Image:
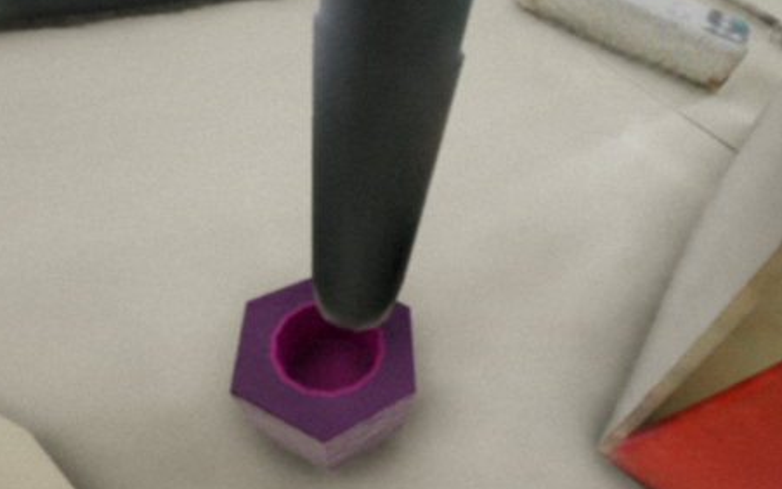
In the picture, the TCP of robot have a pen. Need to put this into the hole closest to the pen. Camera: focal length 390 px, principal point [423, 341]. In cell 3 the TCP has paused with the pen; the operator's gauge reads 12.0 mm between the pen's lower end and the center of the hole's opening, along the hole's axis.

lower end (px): [354, 303]
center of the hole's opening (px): [328, 344]
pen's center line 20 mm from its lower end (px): [366, 215]
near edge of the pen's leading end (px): [356, 334]
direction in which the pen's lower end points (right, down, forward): [-0.23, 0.58, 0.78]
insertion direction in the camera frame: [-0.16, 0.50, 0.85]
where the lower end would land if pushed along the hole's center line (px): [353, 336]
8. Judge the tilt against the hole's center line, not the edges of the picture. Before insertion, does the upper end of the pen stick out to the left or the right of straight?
right
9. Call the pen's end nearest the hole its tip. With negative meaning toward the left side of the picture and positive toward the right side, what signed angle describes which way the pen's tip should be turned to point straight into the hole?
+4.6°
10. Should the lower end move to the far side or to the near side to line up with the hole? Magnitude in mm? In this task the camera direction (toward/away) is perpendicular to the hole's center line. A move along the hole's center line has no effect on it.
1.8 mm to the near side
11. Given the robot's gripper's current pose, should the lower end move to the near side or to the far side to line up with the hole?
near side
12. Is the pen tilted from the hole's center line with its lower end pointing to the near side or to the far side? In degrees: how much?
5.8° to the near side
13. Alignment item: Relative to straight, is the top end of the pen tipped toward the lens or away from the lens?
The top end is tipped 5.8° away from the lens.
